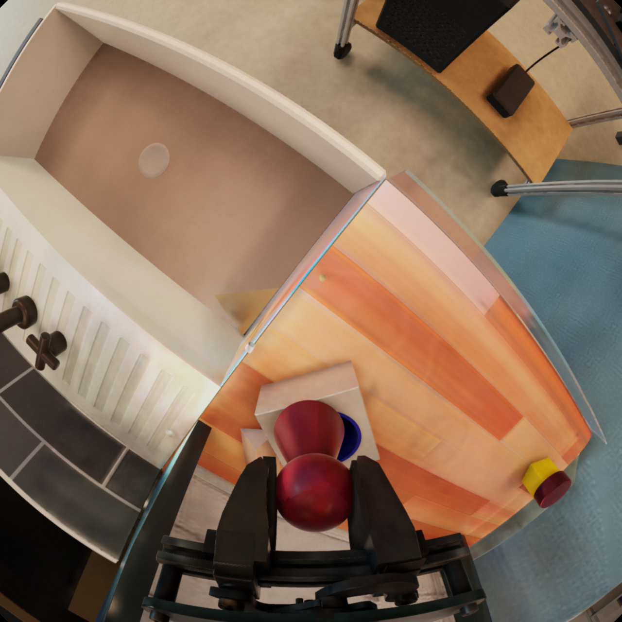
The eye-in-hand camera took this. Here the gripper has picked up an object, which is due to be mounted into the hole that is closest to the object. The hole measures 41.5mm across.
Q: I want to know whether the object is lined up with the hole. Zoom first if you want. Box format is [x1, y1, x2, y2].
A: [160, 350, 430, 620]
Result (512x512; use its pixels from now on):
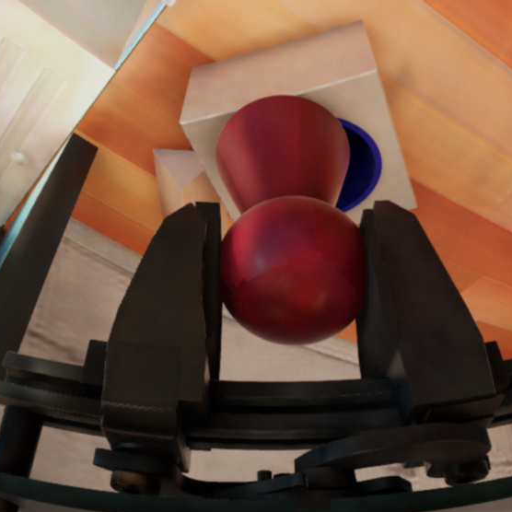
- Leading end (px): (282, 154)
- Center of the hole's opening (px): (308, 172)
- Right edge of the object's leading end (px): (349, 149)
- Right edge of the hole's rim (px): (375, 167)
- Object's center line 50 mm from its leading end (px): (290, 254)
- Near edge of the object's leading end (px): (278, 93)
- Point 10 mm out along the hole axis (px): (310, 194)
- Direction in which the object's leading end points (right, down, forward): [-0.04, -0.05, 1.00]
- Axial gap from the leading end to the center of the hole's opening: 5.3 mm
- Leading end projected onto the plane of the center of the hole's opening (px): (282, 143)
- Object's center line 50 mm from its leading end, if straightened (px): (285, 292)
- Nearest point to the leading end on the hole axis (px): (309, 183)
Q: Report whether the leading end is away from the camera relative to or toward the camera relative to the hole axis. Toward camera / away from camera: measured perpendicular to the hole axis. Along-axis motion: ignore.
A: Toward
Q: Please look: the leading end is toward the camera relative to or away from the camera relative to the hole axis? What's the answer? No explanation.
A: Toward
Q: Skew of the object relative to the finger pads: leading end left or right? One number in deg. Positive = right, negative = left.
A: 0
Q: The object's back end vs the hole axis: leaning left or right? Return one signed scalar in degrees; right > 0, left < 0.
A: +2
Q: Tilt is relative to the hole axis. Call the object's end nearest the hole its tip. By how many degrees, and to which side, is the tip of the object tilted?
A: 2° to the left
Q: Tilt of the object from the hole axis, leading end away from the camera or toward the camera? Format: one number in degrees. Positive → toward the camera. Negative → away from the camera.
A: -14
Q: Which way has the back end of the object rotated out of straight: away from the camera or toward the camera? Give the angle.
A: Toward the camera, 14°
